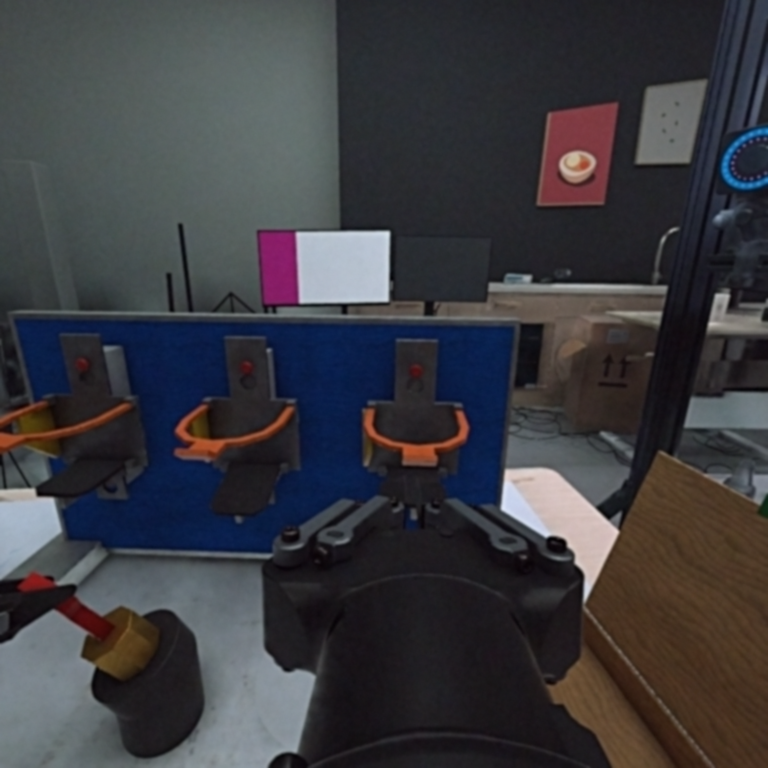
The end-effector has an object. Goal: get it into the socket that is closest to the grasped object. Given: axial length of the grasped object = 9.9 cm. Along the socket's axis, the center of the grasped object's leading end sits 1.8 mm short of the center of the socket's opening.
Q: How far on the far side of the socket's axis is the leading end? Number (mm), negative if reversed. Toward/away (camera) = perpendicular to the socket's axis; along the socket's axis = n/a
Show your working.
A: Leading end at (137, 652), socket at (136, 651)
Gap along the axis ≈ 1.8 mm
Pushed straight in, it lands at (138, 653)
Its miss has a component of 3.2 px nearer to the camera
Scale that way ≈ 0.88 px/mm
Offset = 3.2 / 0.88 = 3.6 mm
Final answer: -3.6
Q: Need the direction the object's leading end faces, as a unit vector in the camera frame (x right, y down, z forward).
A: [0.33, 0.78, 0.53]
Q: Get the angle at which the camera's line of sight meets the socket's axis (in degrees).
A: 51°
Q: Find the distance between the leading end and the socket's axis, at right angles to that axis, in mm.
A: 3.6 mm
